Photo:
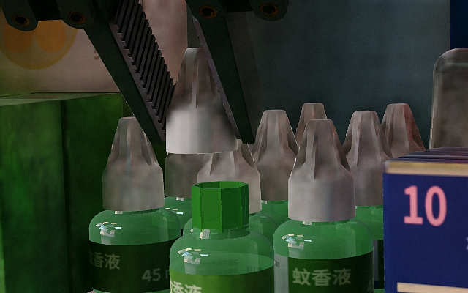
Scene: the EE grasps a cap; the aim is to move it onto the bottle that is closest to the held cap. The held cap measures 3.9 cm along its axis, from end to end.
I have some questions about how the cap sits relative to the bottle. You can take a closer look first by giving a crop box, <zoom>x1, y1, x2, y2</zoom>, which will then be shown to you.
<zoom>90, 0, 320, 230</zoom>
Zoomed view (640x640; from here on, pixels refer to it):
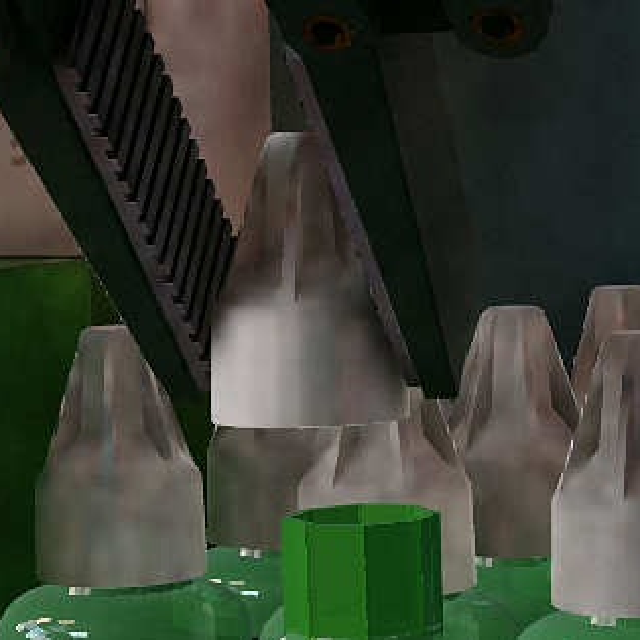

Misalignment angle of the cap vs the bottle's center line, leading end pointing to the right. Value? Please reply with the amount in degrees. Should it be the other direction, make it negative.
0

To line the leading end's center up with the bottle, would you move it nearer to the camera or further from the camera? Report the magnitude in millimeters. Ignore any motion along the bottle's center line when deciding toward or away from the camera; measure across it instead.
2.1 mm nearer

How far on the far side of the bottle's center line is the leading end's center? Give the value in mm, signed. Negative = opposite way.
2.1
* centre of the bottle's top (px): [360, 514]
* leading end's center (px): [311, 420]
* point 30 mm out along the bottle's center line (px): [353, 294]
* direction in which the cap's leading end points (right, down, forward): [0.03, 1.00, 0.08]
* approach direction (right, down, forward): [0.03, 0.99, 0.10]

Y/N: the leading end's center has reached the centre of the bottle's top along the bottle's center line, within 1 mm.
no
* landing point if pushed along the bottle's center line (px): [314, 513]
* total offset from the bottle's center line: 6.6 mm
